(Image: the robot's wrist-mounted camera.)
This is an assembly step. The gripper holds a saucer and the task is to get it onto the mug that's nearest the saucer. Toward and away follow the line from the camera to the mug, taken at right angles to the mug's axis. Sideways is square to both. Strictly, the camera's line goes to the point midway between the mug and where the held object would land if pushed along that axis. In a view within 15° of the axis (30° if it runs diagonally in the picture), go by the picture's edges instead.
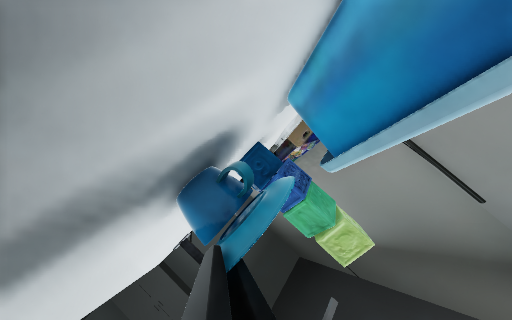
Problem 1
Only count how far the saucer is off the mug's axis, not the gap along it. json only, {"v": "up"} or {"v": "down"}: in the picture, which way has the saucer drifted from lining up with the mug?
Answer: {"v": "up"}
